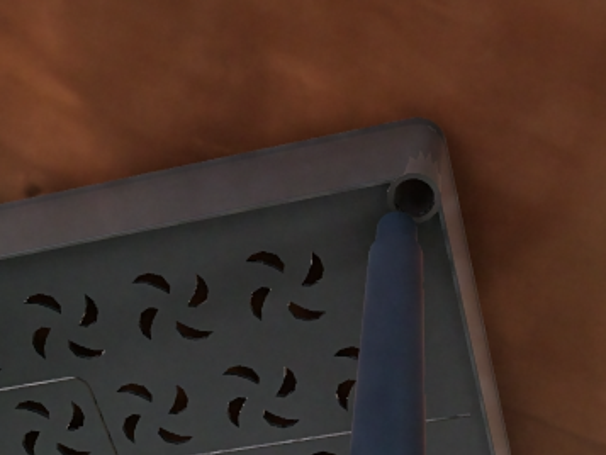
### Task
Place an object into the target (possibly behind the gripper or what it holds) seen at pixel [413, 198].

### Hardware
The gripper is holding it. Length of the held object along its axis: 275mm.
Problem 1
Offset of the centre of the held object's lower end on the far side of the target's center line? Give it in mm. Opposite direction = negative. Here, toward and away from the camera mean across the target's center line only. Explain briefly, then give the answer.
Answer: Leading end at [396, 229], target at [413, 198]
Gap along the axis ≈ 2.7 mm
Pushed straight in, it lands at [397, 226]
Its miss has a component of 29.5 px to the far side
Scale that way ≈ 3.0 px/mm
Offset = 29.5 / 3.0 = 9.8 mm
So: 9.8
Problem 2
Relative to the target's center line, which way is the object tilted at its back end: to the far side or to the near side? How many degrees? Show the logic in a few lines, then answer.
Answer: If it were straight, the object would be seen about 22° from end-on
It's seen about 26° from end-on
Its back end leans 26 - 22 = 4° to the far side, so its leading end points to the near side
So: 4° to the far side
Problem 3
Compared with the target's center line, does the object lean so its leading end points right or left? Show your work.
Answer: Leading end at [396, 229]
50 mm back along its center line: [393, 313]
If it were straight, that would be at [388, 302]
The difference has a component of 6.3 px right
At about 3.83 px/mm, that's 6.3 / 3.83 = 1.6 mm
Its back end leans asin(1.6 / 50) = 2° that way, so its leading end points left
So: left
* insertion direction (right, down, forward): [0.09, -0.40, 0.91]
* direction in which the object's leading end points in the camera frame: [0.06, -0.46, 0.88]
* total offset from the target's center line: 10.7 mm
